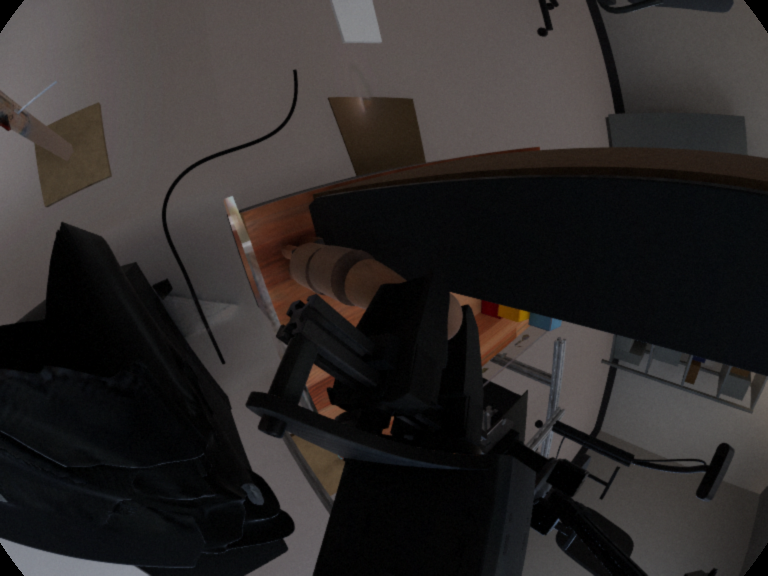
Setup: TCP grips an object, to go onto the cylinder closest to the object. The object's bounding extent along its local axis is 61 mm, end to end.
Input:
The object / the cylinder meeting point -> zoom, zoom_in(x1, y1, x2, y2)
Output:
zoom_in(250, 160, 460, 370)
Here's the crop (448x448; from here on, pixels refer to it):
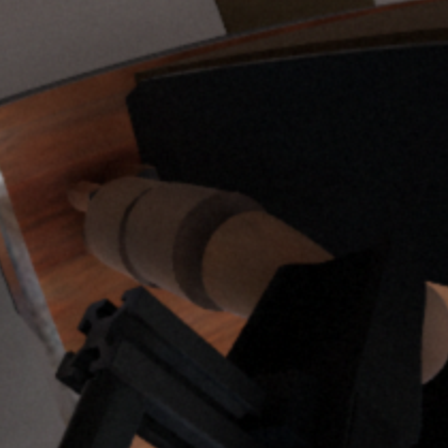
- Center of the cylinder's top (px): (226, 252)
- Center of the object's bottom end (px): (248, 263)
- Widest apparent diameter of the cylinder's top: 121 px
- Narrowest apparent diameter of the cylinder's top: 103 px
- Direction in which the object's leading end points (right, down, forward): [-0.53, -0.25, 0.81]
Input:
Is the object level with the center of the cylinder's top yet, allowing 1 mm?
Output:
No
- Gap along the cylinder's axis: 7 mm
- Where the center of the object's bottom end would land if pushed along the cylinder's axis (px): (233, 258)
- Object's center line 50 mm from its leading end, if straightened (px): (399, 315)
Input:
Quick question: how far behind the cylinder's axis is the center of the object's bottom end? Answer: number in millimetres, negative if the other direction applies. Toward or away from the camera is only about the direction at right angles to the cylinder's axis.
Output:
2
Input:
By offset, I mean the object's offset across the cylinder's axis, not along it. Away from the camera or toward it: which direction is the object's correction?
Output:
Toward the camera.
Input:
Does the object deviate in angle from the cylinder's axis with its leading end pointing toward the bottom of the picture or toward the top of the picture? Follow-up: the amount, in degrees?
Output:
Up, 4°
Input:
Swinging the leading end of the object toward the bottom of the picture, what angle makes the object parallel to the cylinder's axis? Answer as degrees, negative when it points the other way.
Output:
4
